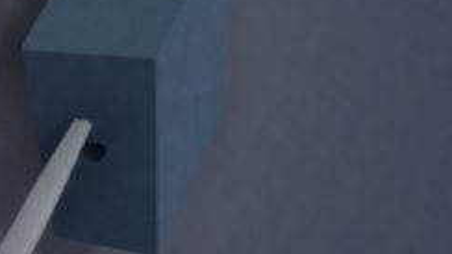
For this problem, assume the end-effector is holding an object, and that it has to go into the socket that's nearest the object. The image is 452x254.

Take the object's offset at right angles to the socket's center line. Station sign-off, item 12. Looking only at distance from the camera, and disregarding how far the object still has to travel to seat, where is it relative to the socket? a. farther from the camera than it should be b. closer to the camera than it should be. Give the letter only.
b
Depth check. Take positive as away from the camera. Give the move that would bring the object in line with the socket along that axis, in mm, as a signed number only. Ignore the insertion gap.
+11.3
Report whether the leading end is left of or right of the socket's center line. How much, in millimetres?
4.0 mm left
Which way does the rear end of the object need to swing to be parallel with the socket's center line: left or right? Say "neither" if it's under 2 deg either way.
neither
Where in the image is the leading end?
[81, 124]
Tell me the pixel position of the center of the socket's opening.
[92, 152]
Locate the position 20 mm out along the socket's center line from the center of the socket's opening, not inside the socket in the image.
[51, 233]
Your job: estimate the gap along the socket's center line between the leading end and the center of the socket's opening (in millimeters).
4.9
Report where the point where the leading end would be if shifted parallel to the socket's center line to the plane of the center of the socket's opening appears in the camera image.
[91, 104]
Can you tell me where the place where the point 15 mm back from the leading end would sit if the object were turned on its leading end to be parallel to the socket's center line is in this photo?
[47, 189]
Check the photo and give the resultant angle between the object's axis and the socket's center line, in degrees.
0.1
